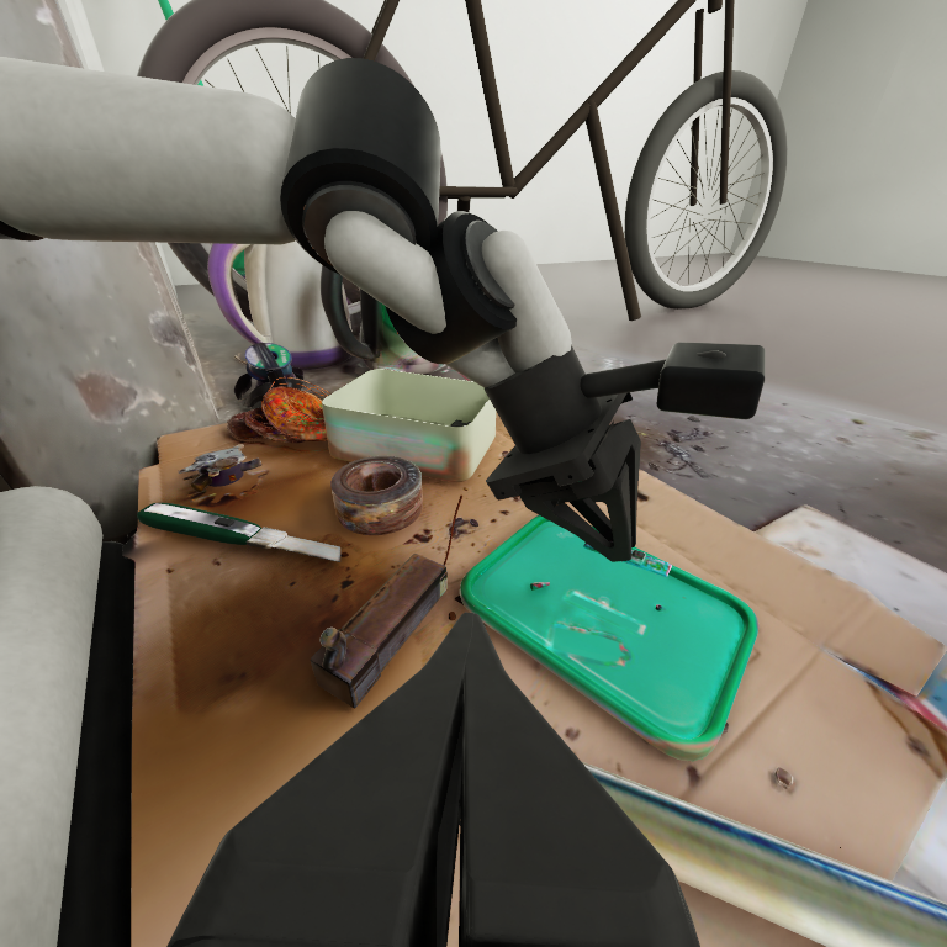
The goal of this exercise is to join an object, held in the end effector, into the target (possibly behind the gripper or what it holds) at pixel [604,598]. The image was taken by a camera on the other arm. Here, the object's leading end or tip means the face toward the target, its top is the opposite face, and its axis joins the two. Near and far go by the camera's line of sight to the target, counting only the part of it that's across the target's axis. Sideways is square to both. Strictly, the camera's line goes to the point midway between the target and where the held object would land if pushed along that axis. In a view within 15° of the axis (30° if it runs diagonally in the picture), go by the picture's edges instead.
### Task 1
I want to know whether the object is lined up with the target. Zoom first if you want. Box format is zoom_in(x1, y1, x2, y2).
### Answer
zoom_in(410, 437, 920, 947)
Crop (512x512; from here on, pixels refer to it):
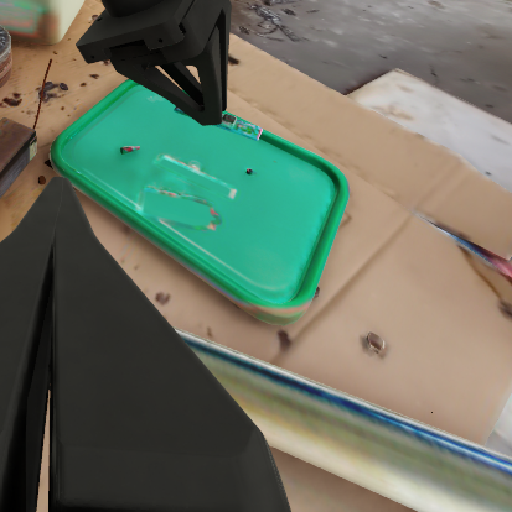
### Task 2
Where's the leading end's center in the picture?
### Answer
(216, 120)
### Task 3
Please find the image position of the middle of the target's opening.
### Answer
(194, 162)
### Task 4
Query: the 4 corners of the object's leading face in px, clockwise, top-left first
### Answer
(179, 101), (262, 130), (257, 142), (173, 111)
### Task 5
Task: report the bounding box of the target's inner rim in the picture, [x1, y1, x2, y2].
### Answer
[48, 74, 345, 318]
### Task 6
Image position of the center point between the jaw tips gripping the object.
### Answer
(214, 117)
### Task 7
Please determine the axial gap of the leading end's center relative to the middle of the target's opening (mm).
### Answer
48.3 mm
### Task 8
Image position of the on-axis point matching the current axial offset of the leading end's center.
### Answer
(207, 115)
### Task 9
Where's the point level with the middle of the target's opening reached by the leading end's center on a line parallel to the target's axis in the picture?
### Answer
(202, 168)
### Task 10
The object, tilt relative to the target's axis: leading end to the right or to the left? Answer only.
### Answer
Right
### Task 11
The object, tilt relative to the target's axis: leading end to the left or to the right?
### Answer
Right
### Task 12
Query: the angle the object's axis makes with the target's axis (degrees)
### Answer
7°
